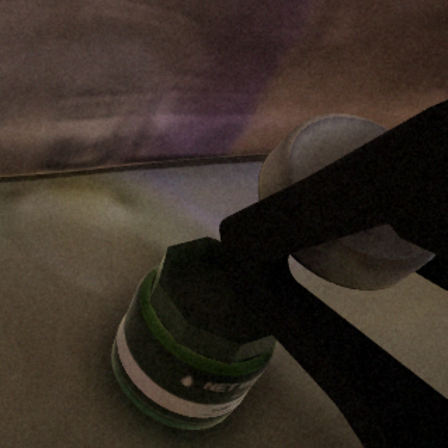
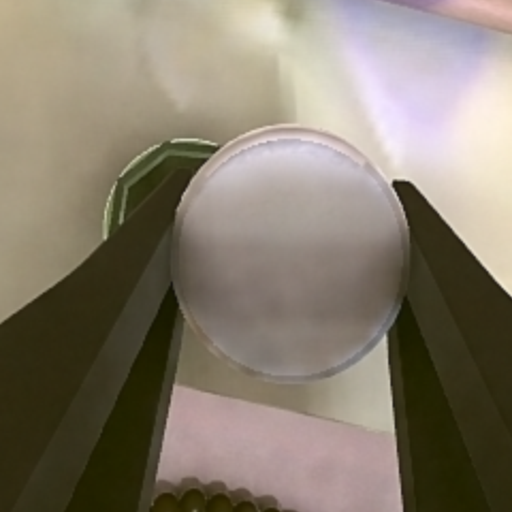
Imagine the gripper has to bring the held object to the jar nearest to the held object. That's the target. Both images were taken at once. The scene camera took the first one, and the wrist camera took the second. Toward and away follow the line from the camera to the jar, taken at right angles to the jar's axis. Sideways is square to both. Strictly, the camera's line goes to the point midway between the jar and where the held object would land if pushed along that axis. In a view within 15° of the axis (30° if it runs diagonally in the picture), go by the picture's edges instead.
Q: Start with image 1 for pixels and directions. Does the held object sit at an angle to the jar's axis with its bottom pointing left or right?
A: left
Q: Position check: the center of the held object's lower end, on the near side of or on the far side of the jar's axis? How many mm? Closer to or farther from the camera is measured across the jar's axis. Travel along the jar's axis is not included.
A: far side, 11.6 mm
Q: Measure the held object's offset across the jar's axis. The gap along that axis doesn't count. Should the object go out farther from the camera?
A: No
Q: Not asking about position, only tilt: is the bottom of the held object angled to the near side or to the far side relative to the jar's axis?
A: far side
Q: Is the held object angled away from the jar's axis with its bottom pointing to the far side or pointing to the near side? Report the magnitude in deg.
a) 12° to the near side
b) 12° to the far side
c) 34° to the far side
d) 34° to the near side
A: b
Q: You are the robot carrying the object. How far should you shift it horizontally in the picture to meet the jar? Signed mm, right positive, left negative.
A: -10.4 mm
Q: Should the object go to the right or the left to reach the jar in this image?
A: The left
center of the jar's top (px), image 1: [223, 287]
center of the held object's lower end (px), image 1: [339, 210]
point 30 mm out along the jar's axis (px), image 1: [286, 177]
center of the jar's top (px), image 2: [186, 217]
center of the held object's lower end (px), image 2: [289, 239]
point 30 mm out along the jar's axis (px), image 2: [184, 200]
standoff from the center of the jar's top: 21.0 mm
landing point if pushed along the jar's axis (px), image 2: [273, 245]
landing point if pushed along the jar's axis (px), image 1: [292, 282]
